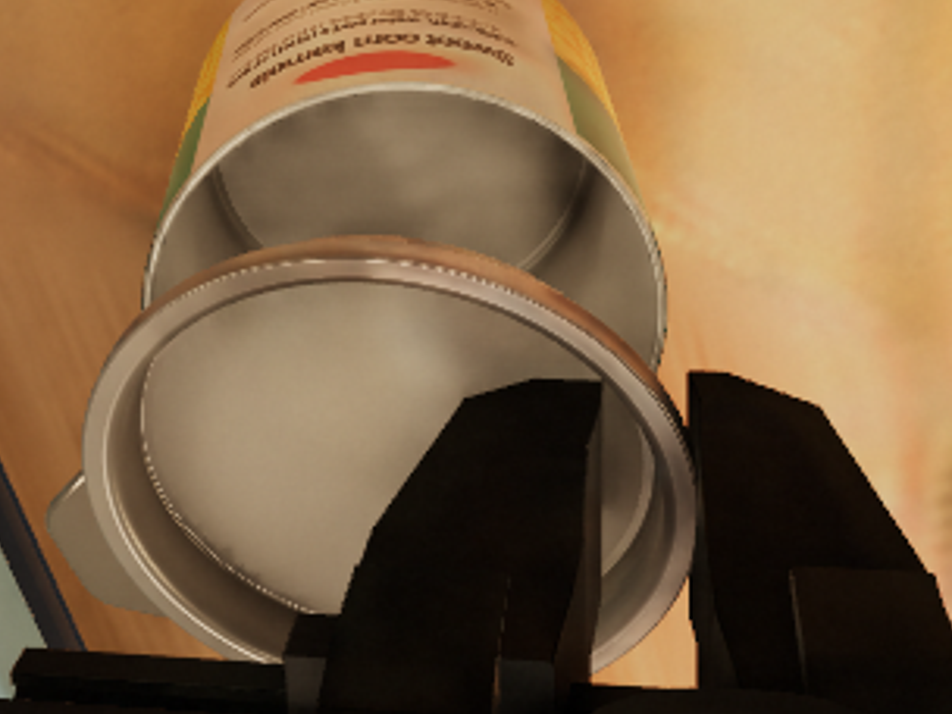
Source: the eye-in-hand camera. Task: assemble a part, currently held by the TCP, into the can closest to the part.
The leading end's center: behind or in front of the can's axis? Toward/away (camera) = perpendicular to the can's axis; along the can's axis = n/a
behind
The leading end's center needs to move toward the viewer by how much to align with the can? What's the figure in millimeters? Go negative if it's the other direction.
3
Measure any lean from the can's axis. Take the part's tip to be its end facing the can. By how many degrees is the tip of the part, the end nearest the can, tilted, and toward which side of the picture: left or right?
8.3° to the right
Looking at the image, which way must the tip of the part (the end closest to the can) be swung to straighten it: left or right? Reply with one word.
left
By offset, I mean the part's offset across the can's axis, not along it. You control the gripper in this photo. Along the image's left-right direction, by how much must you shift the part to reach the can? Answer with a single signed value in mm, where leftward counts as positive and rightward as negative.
-1 mm
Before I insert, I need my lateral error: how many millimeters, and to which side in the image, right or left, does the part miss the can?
1 mm, left
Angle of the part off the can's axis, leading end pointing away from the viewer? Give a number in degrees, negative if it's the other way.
-8.6
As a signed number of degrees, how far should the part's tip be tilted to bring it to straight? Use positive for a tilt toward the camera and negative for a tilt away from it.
-8.6°
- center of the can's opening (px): [404, 323]
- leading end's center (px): [395, 443]
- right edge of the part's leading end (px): [661, 467]
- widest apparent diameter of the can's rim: 505 px
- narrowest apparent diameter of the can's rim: 438 px
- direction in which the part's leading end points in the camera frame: [0.14, -0.51, 0.85]
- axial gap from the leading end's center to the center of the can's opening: 18 mm
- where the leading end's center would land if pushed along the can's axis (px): [394, 349]
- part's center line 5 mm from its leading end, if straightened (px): [395, 472]
